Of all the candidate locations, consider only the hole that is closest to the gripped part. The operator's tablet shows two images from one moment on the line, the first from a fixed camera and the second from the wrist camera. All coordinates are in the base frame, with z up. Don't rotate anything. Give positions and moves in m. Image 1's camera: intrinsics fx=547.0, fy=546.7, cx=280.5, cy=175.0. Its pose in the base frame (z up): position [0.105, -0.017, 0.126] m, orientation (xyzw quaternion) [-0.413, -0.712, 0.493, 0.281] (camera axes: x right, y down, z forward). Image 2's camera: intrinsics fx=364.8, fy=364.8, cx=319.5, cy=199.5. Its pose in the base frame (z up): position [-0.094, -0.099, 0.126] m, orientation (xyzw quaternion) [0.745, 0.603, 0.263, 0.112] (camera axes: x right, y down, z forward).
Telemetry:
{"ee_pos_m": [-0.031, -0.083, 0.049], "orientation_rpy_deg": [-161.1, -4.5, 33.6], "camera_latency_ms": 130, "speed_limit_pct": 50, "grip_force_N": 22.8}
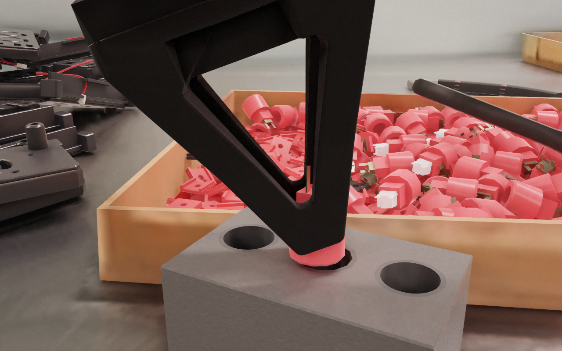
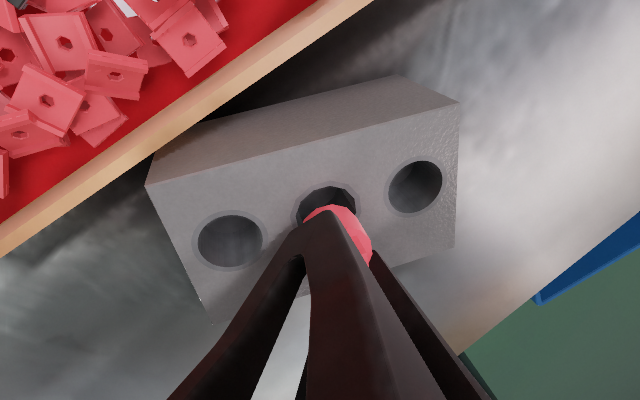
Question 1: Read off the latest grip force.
22.8 N
